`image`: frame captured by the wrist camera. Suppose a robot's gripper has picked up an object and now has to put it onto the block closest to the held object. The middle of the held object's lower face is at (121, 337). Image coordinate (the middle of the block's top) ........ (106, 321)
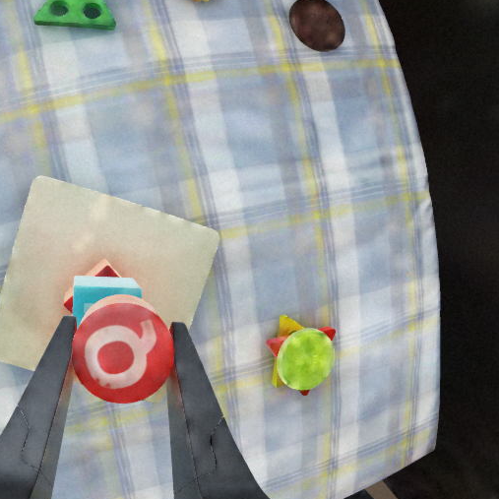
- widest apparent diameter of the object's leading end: 86 px
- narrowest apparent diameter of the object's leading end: 84 px
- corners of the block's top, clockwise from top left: (73, 285), (143, 288), (138, 355), (70, 353)
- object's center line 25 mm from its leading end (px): (122, 352)
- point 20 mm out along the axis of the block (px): (109, 333)
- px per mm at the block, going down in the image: 2.3
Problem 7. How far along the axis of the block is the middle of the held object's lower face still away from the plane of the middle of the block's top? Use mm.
Hard to tell when looking along the axis: about 28 to 49 mm. A look from the side would help.
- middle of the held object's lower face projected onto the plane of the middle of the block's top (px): (114, 315)
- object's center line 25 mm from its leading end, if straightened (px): (129, 360)
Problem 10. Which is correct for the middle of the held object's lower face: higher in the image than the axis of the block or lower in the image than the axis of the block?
higher
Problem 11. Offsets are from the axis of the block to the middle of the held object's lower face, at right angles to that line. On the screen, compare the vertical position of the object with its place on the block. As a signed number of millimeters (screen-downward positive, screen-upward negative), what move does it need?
+2.2 mm
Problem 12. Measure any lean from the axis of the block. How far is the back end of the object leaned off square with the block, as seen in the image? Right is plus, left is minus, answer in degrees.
-4°
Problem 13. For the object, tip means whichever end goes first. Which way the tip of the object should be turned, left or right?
It should be turned to the left.
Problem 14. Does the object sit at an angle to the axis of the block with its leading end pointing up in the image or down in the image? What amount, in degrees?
down, 5 degrees
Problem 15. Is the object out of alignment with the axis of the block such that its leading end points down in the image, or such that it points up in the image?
down
